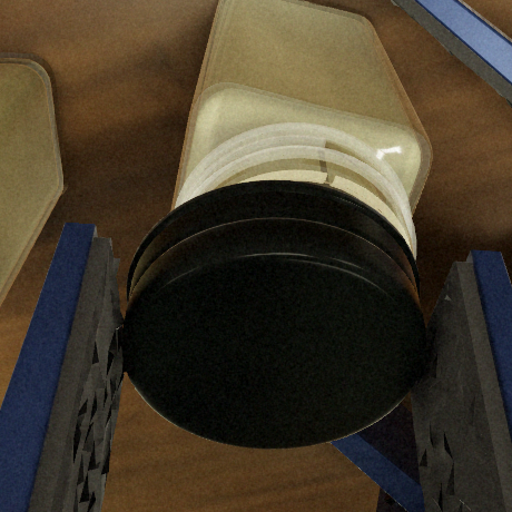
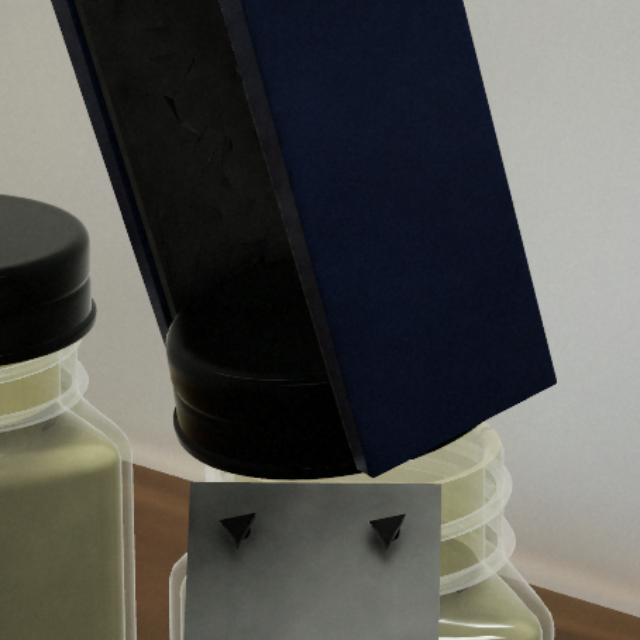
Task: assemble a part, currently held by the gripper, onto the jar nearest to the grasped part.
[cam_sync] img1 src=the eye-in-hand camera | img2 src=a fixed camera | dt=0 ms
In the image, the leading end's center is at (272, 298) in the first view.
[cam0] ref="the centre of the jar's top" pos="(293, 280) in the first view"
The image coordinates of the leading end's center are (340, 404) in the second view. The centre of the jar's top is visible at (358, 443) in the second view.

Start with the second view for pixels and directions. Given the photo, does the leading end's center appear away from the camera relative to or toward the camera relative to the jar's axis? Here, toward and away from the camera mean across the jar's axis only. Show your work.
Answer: The second view: leading end at (340, 404), jar at (358, 443)
The first view: leading end at (272, 298), jar at (293, 280)
Let g be the gap along the axis, d the offset away from the second view's camera, and s the offset to the right in the second view
s ≈ -2.1 mm
In the second view it looks 4.8 mm out along the axis: 0.94 g + 0.34 d = 4.8
In the first view it looks -3.2 mm across the axis (right is positive): -0.8 d + 0.61 s = -3.2
Solving: g = 4.2 mm, d = 2.4 mm
Answer: away

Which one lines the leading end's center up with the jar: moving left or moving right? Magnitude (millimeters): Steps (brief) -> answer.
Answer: Leading end at (340, 404), jar at (358, 443)
Gap along the axis ≈ 4.3 mm
Pushed straight on, it lands at (341, 437)
Its miss has a component of 17.3 px left
Scale that way ≈ 8.12 px/mm
Offset = 17.3 / 8.12 = 2.1 mm
Answer: 2.1 mm right

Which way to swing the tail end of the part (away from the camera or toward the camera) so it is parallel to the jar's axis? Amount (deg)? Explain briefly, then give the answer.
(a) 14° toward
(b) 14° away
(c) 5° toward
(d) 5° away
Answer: If it were straight, the part would be seen about 70° from end-on
It's seen about 65° from end-on
Its tail end leans 70 - 65 = 5° toward the camera, so its leading end points away from the camera
Answer: d

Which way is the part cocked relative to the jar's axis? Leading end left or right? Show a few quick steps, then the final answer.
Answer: Leading end at (340, 404)
10 mm back along its center line: (328, 331)
If it were straight, that would be at (340, 327)
The difference has a component of 11.5 px left
At about 8.17 px/mm, that's 11.5 / 8.17 = 1.4 mm
Its tail end leans asin(1.4 / 10) = 8° that way, so its leading end points right
Answer: right
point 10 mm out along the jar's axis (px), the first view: (295, 319)
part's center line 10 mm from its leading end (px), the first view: (273, 350)
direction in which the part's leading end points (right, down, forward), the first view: [0.01, -0.70, 0.71]
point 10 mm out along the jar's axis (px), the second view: (357, 366)
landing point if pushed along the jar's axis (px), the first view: (272, 283)

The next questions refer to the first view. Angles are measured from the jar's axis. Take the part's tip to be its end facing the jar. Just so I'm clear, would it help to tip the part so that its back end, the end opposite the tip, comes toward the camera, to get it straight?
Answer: Yes

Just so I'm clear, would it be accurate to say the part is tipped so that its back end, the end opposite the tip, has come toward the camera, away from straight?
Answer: No
